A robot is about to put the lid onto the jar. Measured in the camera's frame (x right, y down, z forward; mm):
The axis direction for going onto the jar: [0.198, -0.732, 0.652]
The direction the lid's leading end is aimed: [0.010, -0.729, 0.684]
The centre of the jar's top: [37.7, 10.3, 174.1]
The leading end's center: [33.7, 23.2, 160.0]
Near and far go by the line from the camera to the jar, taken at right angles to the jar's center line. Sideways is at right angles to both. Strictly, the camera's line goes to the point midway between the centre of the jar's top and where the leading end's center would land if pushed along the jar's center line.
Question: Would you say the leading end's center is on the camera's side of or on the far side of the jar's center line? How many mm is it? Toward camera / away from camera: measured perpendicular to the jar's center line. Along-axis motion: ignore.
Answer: camera's side, 2.0 mm
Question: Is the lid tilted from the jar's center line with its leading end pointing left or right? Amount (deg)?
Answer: left, 11°
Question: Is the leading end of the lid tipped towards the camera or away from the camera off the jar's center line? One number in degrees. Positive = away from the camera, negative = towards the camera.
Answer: 0
